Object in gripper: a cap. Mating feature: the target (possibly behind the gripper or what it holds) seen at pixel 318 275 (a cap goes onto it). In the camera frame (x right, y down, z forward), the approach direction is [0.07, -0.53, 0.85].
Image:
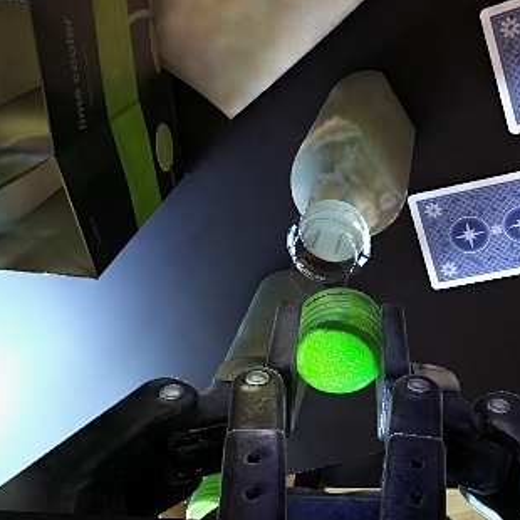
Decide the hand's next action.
Tilt the cap's rear end 6 degrees left and 4 degrees farther from the camera, pivoting on its leading end. Move the cap 10.5 mm left and 1.5 mm closer to the camera. Then push it straight on.
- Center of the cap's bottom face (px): [340, 324]
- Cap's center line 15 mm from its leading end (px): [339, 353]
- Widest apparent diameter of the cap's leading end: 86 px
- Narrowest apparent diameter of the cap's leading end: 72 px
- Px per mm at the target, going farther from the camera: 2.6
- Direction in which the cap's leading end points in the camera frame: [-0.05, -0.49, 0.87]
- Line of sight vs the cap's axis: 33 degrees
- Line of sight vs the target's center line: 33 degrees
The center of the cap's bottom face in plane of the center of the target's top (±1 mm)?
No
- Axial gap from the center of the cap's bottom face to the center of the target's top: 20.2 mm
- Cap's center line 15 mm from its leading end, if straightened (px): [332, 355]
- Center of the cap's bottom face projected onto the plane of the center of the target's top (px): [349, 287]
